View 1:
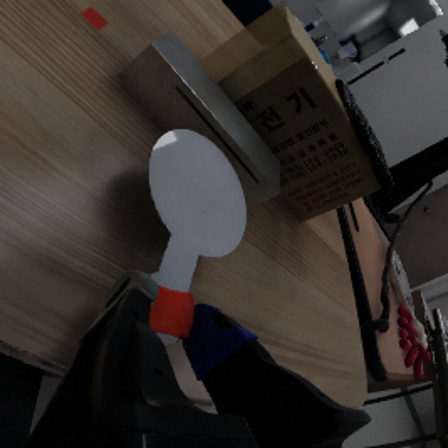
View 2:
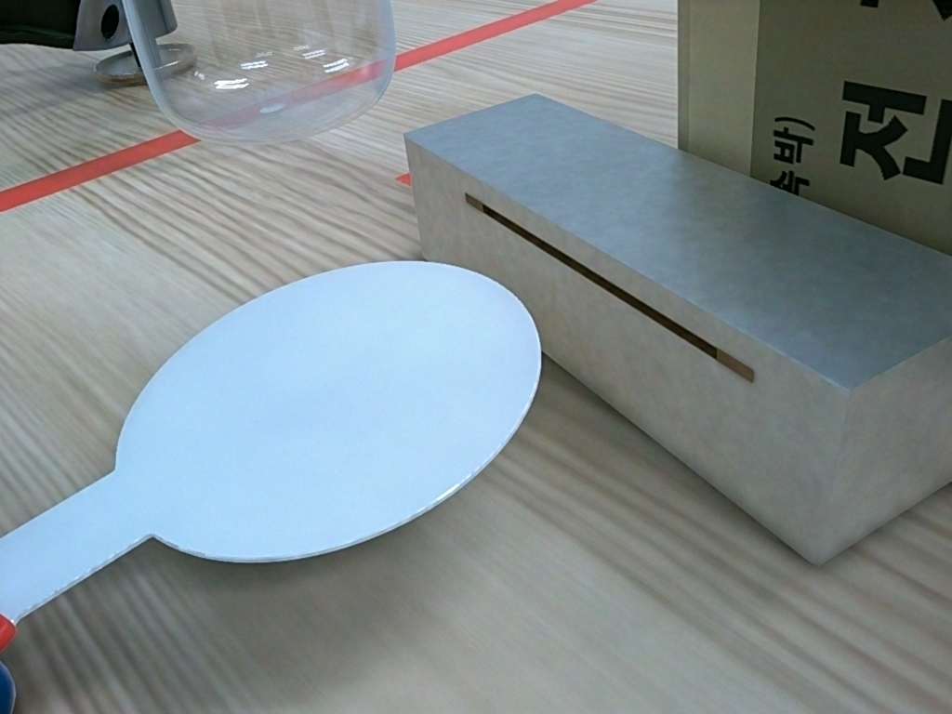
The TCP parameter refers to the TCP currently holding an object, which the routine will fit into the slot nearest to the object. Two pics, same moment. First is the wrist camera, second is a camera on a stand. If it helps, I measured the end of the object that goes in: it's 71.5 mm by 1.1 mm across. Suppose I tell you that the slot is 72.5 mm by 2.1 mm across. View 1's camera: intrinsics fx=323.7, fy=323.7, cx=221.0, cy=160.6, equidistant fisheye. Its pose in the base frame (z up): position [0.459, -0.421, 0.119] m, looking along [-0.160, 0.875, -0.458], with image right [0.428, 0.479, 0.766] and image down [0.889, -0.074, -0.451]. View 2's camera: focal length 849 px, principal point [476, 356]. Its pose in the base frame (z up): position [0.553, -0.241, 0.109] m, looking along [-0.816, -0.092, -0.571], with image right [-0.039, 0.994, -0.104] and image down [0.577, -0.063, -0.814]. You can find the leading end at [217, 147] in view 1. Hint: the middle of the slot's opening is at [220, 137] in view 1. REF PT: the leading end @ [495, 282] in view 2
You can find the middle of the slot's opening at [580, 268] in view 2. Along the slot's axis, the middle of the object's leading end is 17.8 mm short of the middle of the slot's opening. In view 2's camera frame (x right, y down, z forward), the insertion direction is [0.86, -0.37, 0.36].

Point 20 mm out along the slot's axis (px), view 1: [214, 153]
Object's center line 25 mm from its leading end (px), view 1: [207, 176]
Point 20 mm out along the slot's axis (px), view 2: [490, 304]
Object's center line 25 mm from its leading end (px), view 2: [381, 351]
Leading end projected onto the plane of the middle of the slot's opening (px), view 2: [575, 251]
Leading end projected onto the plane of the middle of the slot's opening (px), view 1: [222, 133]
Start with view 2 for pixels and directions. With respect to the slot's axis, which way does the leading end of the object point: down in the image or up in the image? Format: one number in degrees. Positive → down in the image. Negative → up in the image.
-8.8
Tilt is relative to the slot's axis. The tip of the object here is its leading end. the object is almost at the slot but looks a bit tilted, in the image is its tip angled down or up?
its tip is angled up.
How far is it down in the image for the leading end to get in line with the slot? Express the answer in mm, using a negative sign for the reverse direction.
3.4
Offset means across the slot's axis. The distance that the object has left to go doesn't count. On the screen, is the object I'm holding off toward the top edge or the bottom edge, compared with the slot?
top
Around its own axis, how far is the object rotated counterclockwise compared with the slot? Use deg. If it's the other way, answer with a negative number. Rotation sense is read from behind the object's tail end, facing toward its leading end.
0.4
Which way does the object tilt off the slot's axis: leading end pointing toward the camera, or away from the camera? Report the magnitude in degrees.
Away, 0.8 deg
